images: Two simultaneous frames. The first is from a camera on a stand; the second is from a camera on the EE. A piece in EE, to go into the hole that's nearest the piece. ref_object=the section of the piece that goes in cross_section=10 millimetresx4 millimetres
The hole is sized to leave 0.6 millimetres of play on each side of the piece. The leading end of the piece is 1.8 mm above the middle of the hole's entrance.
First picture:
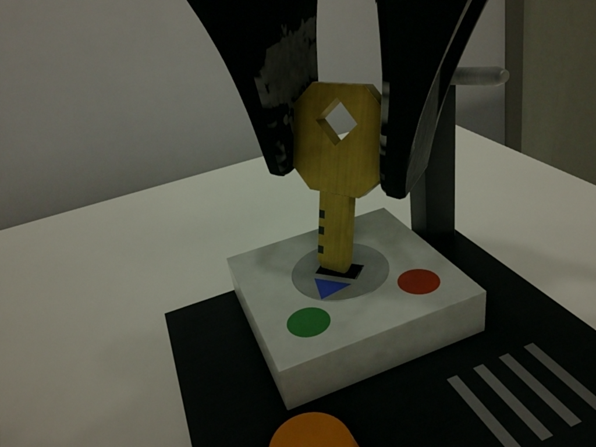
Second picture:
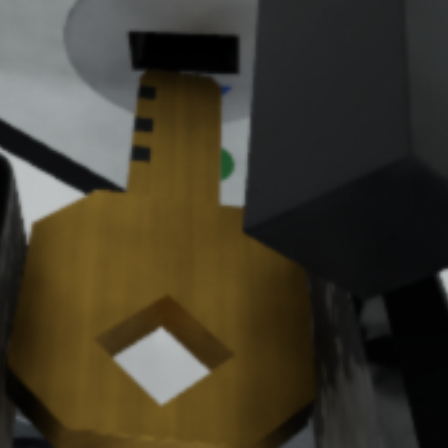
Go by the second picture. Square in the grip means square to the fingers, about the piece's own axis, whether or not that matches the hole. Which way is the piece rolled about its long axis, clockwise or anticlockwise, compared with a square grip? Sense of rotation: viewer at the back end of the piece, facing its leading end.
Clockwise
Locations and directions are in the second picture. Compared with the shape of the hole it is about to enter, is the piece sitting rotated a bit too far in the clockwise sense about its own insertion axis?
Yes
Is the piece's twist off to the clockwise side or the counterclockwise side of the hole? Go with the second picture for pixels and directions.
clockwise
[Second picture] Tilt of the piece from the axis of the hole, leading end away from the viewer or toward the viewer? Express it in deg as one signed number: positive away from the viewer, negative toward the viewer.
14.6
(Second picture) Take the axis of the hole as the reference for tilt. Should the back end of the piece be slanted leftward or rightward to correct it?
It should be slanted leftward.
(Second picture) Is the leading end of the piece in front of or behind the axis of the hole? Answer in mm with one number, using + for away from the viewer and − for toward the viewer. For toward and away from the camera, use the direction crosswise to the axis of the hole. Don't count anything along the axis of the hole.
3
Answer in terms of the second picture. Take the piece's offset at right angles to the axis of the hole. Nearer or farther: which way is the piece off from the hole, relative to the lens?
Farther
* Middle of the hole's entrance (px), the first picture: (339, 269)
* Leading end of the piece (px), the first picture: (334, 269)
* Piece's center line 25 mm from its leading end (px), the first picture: (337, 188)
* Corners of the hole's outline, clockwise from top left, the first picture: (325, 261), (361, 266), (355, 277), (317, 272)
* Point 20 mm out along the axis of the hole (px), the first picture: (332, 212)
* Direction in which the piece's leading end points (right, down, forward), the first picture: [-0.02, 0.95, 0.32]
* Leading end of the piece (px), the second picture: (179, 78)
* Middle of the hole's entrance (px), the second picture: (184, 53)
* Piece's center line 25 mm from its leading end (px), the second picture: (170, 220)
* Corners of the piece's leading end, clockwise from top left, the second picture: (144, 63), (217, 73), (214, 92), (142, 83)
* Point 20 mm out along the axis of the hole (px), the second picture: (167, 190)
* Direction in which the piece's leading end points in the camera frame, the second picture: [0.03, -0.64, 0.76]
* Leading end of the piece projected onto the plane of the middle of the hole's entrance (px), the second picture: (181, 67)
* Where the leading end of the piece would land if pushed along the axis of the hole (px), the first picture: (334, 274)
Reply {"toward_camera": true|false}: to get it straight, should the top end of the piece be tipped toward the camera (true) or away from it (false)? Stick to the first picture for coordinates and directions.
{"toward_camera": true}
